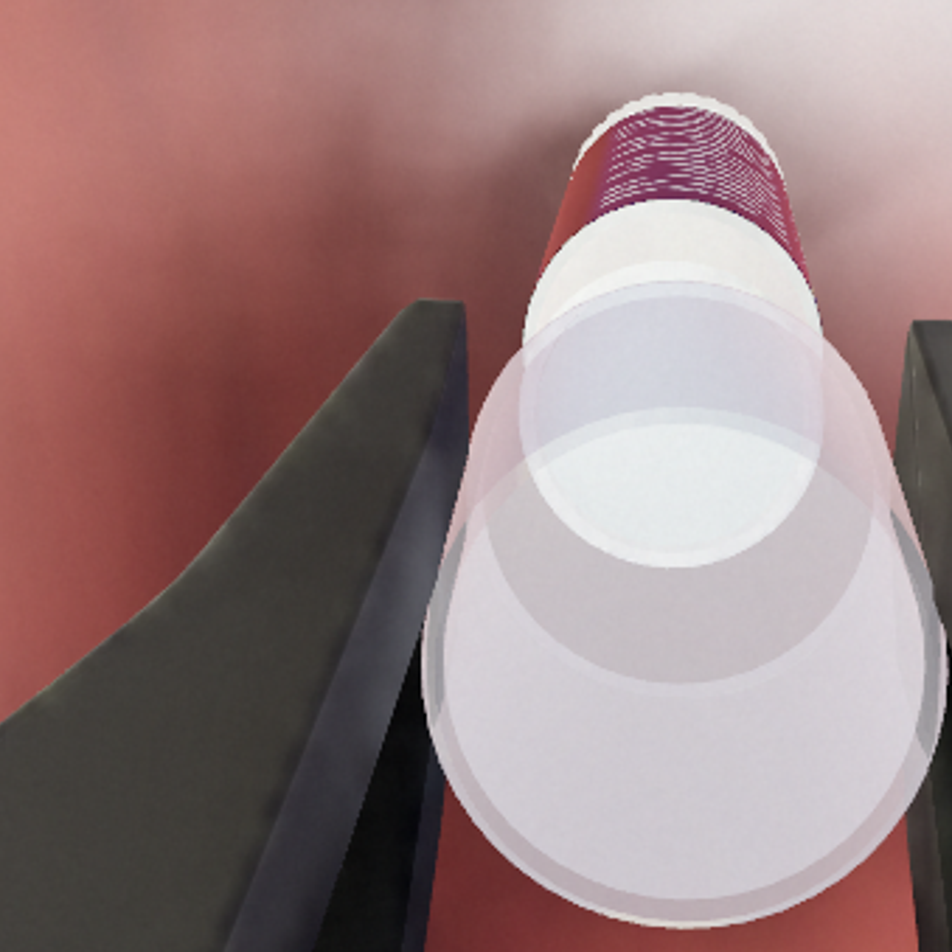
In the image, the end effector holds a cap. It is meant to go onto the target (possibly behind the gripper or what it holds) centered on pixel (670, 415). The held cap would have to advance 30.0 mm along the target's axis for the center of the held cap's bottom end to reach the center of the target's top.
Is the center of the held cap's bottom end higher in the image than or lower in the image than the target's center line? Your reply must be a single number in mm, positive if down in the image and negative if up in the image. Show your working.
Leading end at (677, 490), target at (670, 415)
Gap along the axis ≈ 30.0 mm
Pushed straight on, it lands at (679, 361)
Its miss has a component of 54.9 px up in the image
Scale that way ≈ 13.74 px/mm
Offset = 54.9 / 13.74 = 4.0 mm
So: -4.0

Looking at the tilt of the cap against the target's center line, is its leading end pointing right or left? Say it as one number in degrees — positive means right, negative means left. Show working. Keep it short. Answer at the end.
Leading end at (677, 490)
20 mm back along its center line: (682, 632)
If it were straight, that would be at (676, 617)
The difference has a component of 6.5 px right
At about 20.17 px/mm, that's 6.5 / 20.17 = 0.3 mm
Its back end leans asin(0.3 / 20) = 1° that way, so its leading end points left
So: -1

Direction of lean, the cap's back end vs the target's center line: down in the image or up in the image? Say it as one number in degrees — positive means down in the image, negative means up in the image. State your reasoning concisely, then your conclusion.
Leading end at (677, 490)
20 mm back along its center line: (682, 632)
If it were straight, that would be at (676, 617)
The difference has a component of 15.1 px down in the image
At about 20.27 px/mm, that's 15.1 / 20.27 = 0.7 mm
Its back end leans asin(0.7 / 20) = 2° that way, so its leading end points up in the image
So: +2
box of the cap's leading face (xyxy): [467, 280, 889, 699]
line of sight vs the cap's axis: 20°
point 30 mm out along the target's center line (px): (666, 558)
